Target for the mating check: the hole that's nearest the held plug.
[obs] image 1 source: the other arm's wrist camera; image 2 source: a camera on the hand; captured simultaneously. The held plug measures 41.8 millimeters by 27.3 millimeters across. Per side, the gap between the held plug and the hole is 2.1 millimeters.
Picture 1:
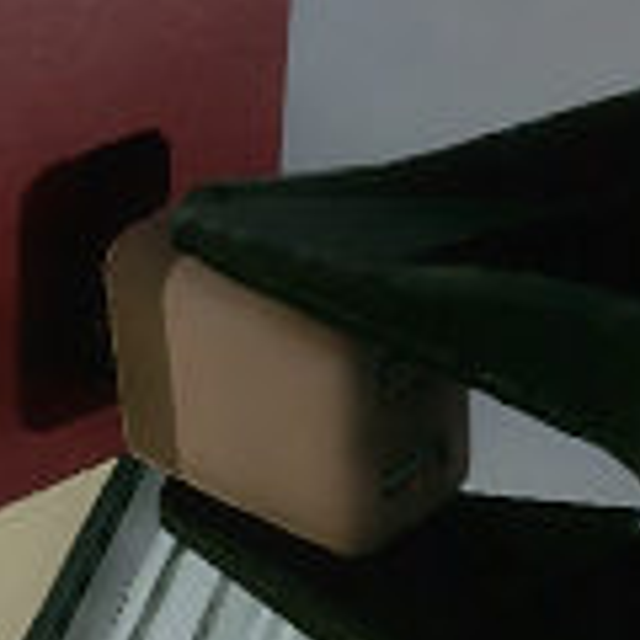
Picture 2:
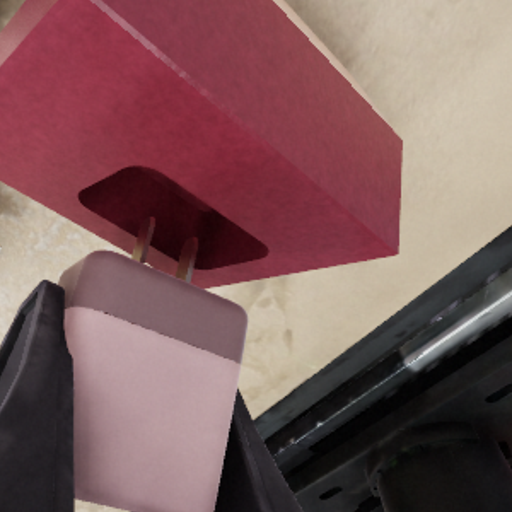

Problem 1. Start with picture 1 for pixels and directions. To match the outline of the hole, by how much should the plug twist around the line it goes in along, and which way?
Clockwise, 11°.
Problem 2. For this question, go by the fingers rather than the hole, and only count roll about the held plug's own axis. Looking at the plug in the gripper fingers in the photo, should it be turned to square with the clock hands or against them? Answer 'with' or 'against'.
with
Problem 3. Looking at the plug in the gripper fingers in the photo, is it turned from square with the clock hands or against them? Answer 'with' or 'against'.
against
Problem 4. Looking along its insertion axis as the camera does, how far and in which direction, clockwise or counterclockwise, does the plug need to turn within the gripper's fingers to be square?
It needs to turn 10° clockwise in the fingers.
